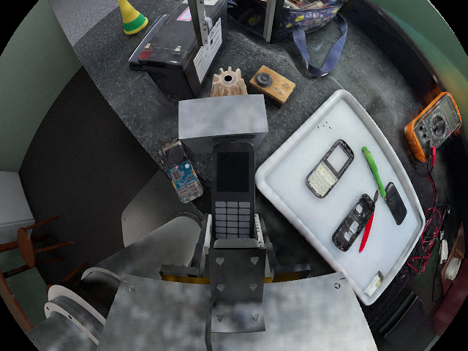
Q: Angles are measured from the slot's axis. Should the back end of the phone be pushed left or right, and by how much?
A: Right, 4.9°
